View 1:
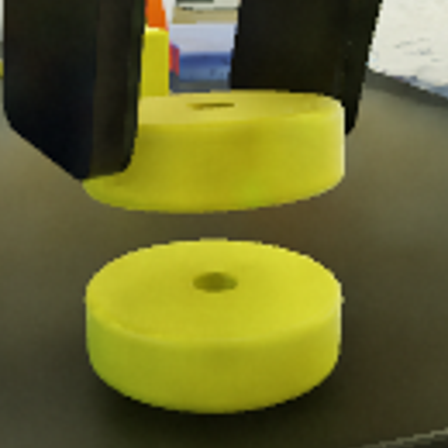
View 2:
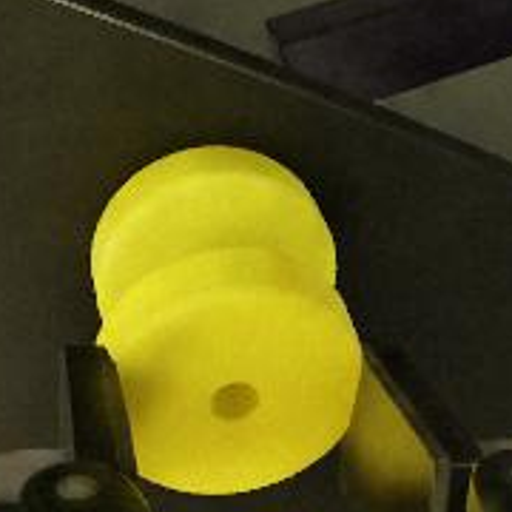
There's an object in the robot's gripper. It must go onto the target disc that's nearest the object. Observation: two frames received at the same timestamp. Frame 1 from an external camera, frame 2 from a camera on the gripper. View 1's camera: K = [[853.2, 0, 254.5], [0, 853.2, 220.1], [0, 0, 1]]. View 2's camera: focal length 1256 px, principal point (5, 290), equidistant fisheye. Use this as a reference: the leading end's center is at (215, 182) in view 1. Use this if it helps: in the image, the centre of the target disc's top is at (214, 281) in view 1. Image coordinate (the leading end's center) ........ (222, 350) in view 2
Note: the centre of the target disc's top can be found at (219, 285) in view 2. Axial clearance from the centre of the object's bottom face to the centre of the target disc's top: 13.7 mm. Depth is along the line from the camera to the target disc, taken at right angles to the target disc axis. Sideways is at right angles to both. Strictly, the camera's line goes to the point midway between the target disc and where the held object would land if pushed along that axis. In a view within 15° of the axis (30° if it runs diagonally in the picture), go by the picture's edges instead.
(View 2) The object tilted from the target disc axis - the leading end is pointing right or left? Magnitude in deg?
2° right
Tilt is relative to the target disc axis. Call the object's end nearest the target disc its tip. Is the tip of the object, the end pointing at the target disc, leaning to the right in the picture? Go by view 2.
Yes
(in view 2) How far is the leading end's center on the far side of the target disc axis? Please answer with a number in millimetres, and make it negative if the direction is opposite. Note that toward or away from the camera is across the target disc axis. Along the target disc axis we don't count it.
1.5
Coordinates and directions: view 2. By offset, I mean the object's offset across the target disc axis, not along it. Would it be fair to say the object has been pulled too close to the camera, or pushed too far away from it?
pushed
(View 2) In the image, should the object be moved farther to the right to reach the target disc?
Yes
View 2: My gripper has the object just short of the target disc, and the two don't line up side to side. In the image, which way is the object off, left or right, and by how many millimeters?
Left, 2.5 mm
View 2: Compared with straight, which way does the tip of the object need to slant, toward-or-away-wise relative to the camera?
Away from the camera
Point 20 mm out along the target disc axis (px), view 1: (215, 144)
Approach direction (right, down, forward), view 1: [-0.02, 0.95, 0.32]
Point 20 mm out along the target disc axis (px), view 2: (245, 361)
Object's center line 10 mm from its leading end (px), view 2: (234, 398)
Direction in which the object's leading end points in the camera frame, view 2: [-0.03, -0.59, 0.80]
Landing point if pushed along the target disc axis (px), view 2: (206, 299)
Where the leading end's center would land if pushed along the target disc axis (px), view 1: (214, 273)
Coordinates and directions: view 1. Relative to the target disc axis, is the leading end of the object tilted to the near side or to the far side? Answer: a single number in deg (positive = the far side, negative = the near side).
-4
